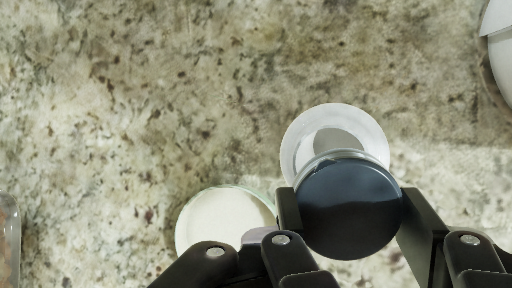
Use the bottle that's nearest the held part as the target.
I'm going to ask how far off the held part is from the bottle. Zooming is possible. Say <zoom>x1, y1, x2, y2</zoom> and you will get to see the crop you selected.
<zoom>240, 58, 470, 288</zoom>
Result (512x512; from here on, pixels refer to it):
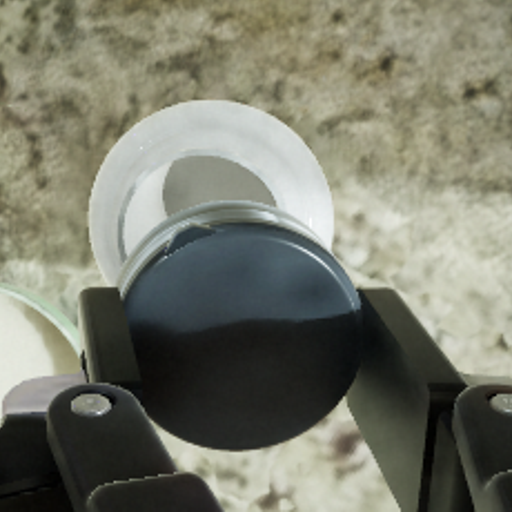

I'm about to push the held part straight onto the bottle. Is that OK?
Not yet. Swing the held part's back end 10.2 deg left and 11.7 deg up in the image, pivoting on its leading end. Move the held part 5 mm left and 12 mm up in the image. Then guide it straight on.

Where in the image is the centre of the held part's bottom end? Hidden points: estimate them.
(227, 310)

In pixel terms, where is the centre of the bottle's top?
(202, 234)

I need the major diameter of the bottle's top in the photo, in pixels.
175

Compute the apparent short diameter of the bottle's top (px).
169

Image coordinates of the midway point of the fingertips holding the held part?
(230, 339)

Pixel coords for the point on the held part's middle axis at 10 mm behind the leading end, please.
(236, 334)

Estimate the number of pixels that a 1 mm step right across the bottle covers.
5.5

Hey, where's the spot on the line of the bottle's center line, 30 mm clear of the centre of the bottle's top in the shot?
(193, 256)

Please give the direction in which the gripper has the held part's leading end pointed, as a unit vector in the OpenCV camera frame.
[0.03, -0.27, 0.96]

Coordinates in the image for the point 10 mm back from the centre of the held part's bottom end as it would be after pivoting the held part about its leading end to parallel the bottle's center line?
(225, 322)

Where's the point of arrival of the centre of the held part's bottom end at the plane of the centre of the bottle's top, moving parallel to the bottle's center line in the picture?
(228, 299)
